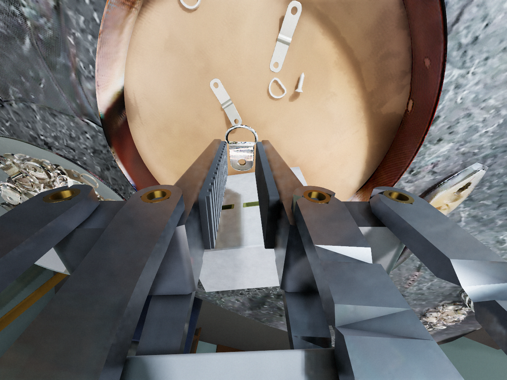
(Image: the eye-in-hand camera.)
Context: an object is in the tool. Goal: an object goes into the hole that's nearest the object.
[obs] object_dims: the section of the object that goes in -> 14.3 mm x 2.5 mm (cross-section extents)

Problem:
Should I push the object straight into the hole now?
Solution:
Not yet. Swing the object's rear end 8 degrees left and 13 degrees to the far side, pivoting on its leading end. Shift the object 5.7 mm right and 1.0 mm to the near side. Then push it straight in.

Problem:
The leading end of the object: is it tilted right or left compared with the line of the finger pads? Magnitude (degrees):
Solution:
Right, 1 degree
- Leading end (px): [242, 170]
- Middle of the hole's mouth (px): [256, 203]
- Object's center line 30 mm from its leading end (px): [241, 125]
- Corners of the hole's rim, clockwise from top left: [245, 203], [268, 200], [268, 204], [245, 206]
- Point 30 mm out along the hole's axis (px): [250, 165]
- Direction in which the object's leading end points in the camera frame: [-0.03, 0.71, 0.70]
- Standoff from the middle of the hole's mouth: 26.9 mm
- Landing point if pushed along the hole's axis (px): [248, 204]
